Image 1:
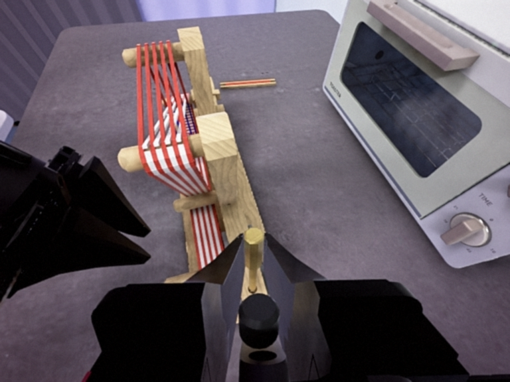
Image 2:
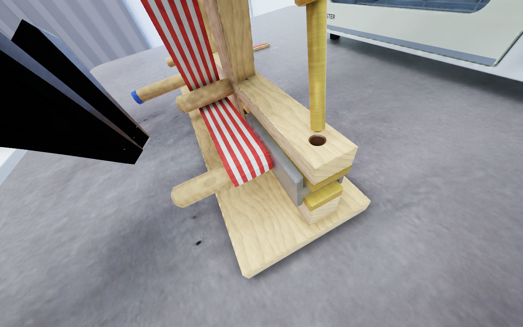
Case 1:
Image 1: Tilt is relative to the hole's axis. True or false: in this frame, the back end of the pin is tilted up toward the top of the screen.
True
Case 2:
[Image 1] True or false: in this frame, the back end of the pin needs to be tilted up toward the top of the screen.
False
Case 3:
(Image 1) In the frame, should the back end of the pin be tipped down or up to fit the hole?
down
